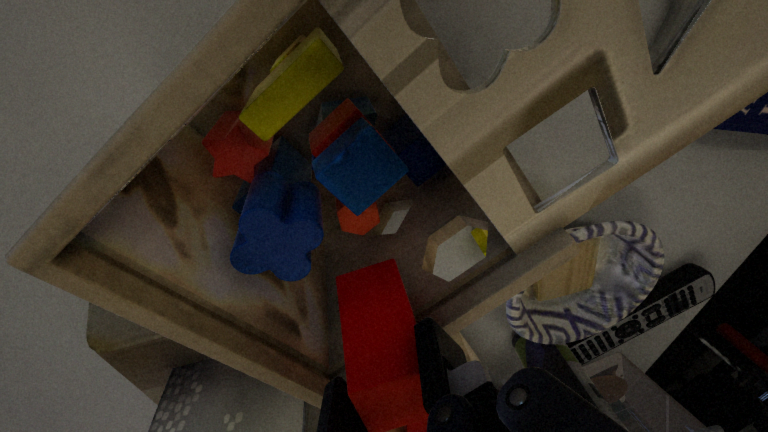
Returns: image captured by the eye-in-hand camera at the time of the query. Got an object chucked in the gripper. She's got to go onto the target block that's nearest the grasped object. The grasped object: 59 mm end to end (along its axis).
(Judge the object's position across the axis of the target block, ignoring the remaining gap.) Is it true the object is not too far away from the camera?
No
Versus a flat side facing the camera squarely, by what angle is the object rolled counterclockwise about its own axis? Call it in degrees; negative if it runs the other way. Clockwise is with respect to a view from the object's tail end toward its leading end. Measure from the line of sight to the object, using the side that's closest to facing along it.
5.9
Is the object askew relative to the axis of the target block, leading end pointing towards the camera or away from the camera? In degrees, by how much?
Away, 0.6 degrees
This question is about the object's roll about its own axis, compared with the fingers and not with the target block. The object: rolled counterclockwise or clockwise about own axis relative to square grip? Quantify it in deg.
Clockwise, 24.8 degrees
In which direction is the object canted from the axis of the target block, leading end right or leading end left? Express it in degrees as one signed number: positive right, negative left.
-0.6
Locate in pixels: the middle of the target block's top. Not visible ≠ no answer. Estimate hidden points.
(359, 217)
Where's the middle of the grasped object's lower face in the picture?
(372, 288)
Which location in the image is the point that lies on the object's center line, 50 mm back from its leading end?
(392, 382)
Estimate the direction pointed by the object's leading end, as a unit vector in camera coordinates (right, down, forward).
[-0.18, -0.52, 0.84]
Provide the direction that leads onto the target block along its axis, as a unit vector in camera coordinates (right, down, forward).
[-0.17, -0.53, 0.83]
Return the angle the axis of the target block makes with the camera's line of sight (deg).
32.8 degrees
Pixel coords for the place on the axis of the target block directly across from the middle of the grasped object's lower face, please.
(370, 276)
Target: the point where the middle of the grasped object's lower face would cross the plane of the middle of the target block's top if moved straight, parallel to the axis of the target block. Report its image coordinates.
(360, 228)
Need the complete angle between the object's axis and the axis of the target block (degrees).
0.9 degrees
